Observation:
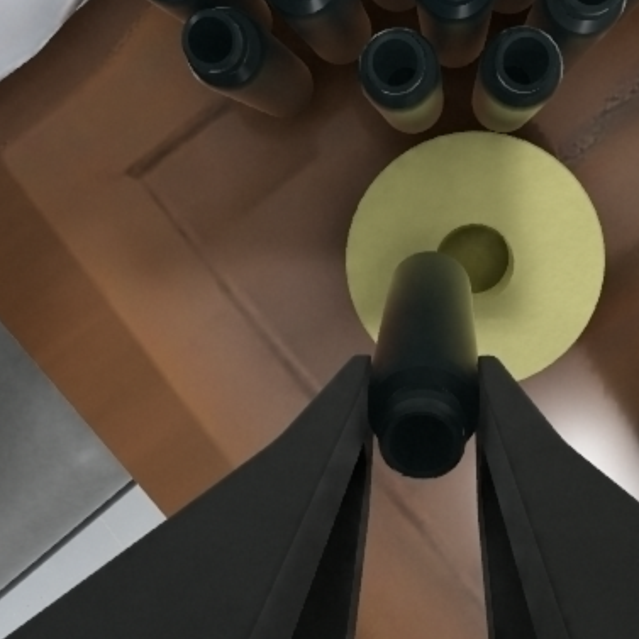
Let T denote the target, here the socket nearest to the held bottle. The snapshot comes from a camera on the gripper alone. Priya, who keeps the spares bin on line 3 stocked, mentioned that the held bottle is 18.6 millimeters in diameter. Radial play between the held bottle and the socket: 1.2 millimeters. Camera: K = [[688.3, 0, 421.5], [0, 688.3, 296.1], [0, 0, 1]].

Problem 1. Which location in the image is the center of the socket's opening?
(474, 263)
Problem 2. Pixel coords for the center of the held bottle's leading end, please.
(429, 288)
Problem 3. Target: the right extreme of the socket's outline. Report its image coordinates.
(514, 263)
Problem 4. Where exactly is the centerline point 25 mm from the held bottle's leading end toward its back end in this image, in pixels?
(427, 333)
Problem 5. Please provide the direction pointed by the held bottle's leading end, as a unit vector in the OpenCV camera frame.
[0.03, -0.36, 0.93]
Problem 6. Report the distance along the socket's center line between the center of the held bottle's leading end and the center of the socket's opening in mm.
Hard to tell when looking along the axis: about 22 to 41 mm. A look from the side would settle it.
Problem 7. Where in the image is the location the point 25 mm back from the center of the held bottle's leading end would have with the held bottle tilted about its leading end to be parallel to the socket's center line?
(425, 306)
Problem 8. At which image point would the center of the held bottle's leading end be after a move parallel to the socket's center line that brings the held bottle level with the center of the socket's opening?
(432, 275)
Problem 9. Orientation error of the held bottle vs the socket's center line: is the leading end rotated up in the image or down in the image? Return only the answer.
Up
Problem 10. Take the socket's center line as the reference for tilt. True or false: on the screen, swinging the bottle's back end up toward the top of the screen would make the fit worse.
False
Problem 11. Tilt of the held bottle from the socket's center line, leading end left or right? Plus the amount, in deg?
1° left
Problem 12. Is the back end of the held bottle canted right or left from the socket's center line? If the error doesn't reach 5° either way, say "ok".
ok
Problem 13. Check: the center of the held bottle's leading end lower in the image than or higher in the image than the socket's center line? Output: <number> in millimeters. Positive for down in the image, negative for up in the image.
+3.2
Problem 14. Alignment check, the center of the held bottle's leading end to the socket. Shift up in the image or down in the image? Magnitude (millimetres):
3.2 mm up
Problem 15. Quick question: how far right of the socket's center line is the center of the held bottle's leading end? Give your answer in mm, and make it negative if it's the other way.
-11.0
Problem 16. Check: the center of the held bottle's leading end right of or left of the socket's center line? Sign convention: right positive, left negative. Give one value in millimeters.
-11.0
